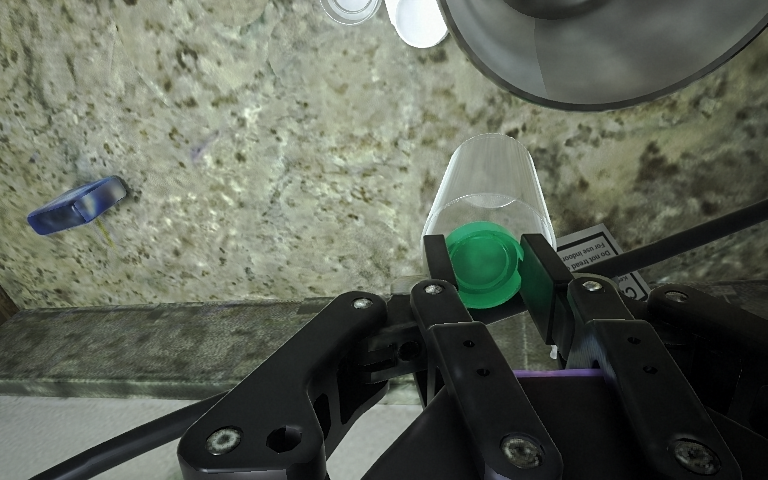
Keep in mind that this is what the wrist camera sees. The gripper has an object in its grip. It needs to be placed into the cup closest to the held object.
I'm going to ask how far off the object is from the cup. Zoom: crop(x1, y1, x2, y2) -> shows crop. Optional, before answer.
crop(370, 20, 660, 310)
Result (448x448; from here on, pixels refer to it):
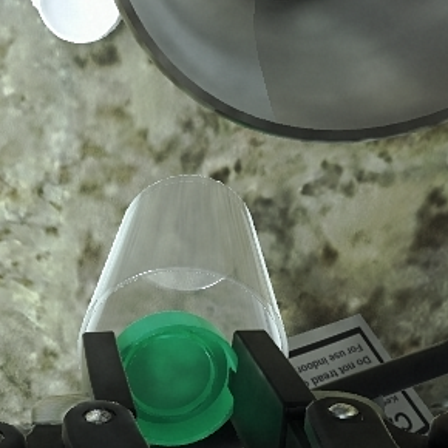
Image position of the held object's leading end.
[167, 369]
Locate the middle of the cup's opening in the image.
[179, 358]
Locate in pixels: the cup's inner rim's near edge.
[185, 271]
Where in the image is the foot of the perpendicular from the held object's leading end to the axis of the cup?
[177, 396]
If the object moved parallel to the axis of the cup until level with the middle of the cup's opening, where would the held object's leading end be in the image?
[170, 333]
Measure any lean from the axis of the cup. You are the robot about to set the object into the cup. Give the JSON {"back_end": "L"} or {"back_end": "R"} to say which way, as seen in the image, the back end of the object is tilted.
{"back_end": "R"}
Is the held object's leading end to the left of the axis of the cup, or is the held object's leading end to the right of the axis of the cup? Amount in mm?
3 mm left
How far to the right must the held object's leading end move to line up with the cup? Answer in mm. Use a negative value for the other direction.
3
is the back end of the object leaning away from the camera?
no
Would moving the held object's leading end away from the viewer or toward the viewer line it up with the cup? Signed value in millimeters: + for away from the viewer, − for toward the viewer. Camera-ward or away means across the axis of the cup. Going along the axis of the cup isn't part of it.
7
